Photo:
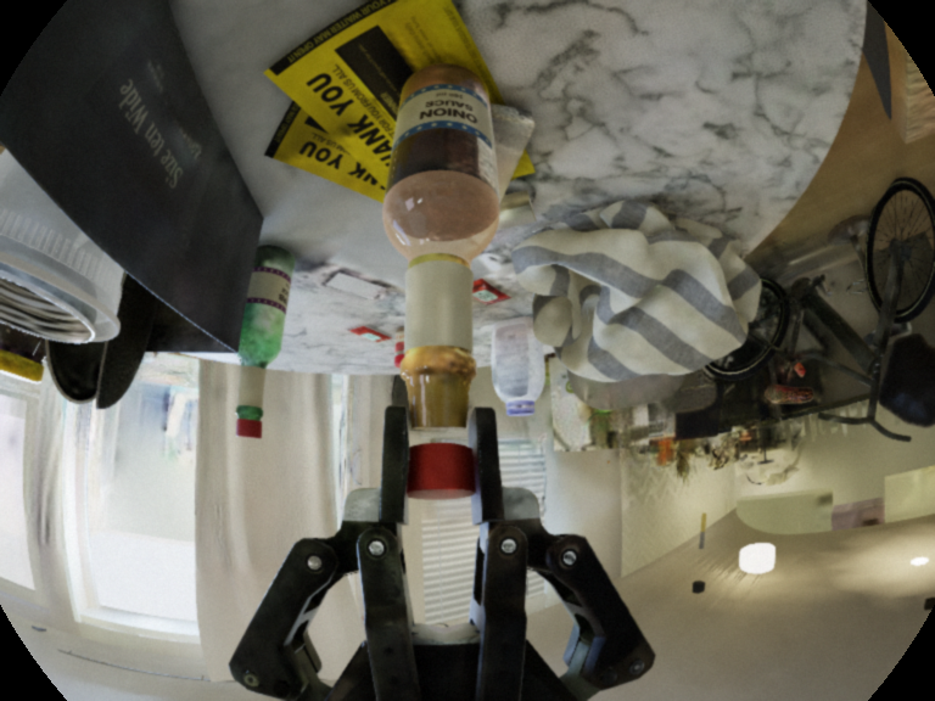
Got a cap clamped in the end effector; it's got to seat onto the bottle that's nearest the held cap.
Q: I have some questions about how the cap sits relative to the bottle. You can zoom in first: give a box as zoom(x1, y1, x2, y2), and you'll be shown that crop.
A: zoom(360, 400, 490, 530)
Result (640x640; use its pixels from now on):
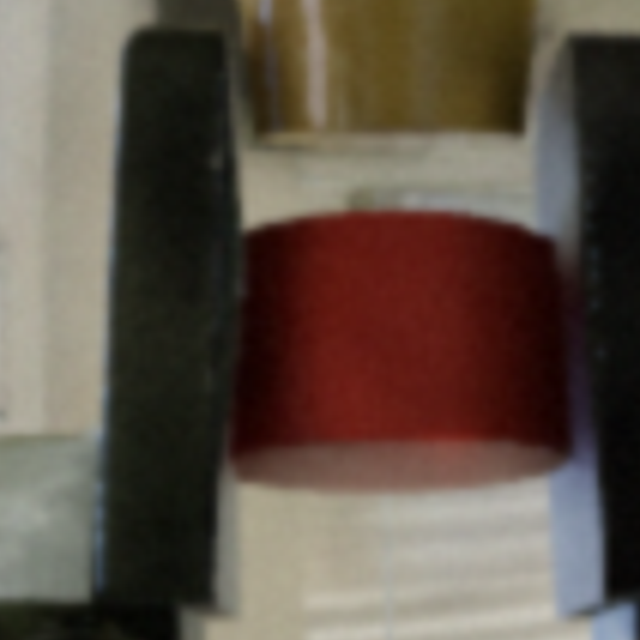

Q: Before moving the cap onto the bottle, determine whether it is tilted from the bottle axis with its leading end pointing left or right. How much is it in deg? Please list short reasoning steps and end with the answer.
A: Leading end at (386, 259)
10 mm back along its center line: (390, 402)
If it were straight, that would be at (389, 404)
The difference has a component of 1.2 px right
At about 15.01 px/mm, that's 1.2 / 15.01 = 0.1 mm
Its rear end leans asin(0.1 / 10) = 1° that way, so its leading end points left
Answer: Left, 1 deg

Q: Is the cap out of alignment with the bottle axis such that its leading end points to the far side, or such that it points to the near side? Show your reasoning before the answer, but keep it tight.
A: If it were straight, the cap would be seen about 89° from end-on
It's seen about 74° from end-on
Its rear end leans 89 - 74 = 15° to the near side, so its leading end points to the far side
Answer: Far side
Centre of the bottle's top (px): (389, 141)
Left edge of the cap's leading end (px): (211, 260)
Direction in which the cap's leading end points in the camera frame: [-0.05, -0.85, 0.52]
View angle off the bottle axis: 86 deg

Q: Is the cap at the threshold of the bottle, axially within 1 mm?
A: No
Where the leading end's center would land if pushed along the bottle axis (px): (385, 143)
